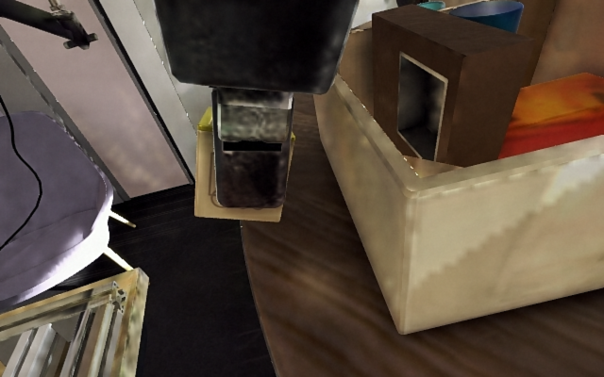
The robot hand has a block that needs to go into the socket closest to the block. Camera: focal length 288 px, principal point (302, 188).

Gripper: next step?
Tilt the block's rear end 20° down in the image and 12° away from the camera, pivoting on its leading end. Turn it 12° clockwise, as seen from its rear end. Shift the block 8 mm up in the image and 6 mm away from the camera. Then guide it straight in.
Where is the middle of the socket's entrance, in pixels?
(416, 111)
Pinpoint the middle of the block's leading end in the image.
(282, 167)
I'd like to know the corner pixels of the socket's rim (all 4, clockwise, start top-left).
(401, 55), (445, 82), (432, 169), (398, 130)
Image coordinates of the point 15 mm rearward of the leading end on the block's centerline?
(241, 162)
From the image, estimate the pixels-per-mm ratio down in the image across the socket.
2.6
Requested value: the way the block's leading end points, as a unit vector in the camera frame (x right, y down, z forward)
[0.97, 0.09, 0.24]
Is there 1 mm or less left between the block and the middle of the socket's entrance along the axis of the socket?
no
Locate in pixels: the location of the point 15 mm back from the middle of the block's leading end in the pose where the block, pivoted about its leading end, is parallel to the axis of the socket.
(243, 176)
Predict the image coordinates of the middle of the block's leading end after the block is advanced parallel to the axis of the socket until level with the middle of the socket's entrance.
(428, 131)
